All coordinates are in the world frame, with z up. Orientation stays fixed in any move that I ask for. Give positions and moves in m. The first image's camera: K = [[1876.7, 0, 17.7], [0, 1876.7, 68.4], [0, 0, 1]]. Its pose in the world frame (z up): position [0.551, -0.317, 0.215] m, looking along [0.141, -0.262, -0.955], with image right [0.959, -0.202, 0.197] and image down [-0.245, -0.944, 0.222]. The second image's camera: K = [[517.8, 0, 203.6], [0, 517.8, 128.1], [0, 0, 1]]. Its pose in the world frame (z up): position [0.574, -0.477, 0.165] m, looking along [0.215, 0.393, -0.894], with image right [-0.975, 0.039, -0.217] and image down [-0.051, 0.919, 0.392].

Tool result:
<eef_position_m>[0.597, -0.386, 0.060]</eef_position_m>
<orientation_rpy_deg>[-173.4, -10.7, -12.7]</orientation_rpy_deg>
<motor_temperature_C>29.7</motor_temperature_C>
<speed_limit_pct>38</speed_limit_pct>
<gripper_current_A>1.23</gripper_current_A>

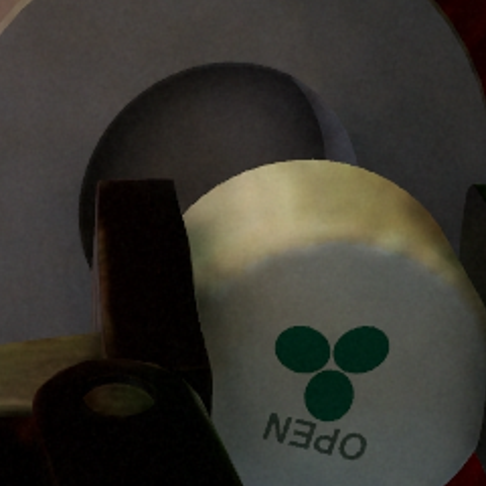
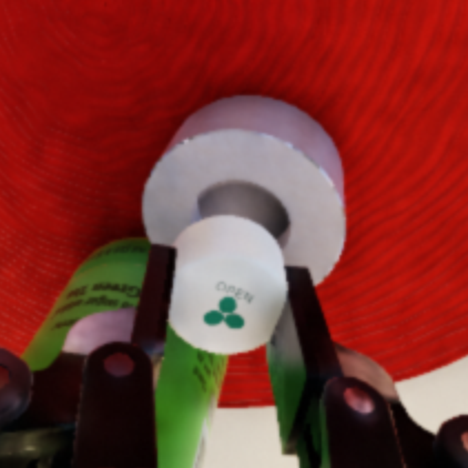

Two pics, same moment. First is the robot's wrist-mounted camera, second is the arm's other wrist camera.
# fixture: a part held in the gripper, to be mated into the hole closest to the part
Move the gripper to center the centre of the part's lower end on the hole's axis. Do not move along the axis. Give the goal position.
[0.597, -0.383, 0.060]
